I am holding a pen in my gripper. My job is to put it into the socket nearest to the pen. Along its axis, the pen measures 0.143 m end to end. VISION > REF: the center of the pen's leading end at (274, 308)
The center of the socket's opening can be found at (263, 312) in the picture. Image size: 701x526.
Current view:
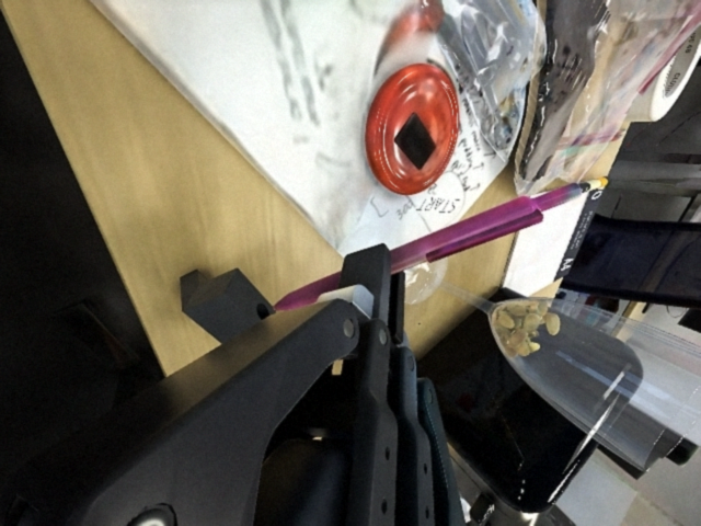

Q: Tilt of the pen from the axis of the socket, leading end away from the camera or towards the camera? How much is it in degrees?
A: Away, 12 deg
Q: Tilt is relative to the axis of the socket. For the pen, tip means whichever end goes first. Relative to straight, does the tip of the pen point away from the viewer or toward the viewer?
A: away
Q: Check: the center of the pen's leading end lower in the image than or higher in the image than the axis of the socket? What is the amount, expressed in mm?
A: 0 mm
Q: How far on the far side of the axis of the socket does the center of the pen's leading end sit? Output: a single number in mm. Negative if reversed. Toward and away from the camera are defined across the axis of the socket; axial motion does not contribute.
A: -8
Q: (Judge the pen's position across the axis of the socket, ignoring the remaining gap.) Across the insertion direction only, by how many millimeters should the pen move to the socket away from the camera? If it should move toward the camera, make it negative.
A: +8 mm
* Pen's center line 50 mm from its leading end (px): (349, 279)
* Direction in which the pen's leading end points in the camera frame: [-0.85, 0.35, 0.40]
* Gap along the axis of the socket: 13 mm
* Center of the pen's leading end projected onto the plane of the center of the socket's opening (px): (255, 315)
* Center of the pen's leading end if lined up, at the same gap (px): (280, 305)
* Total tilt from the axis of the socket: 12 deg
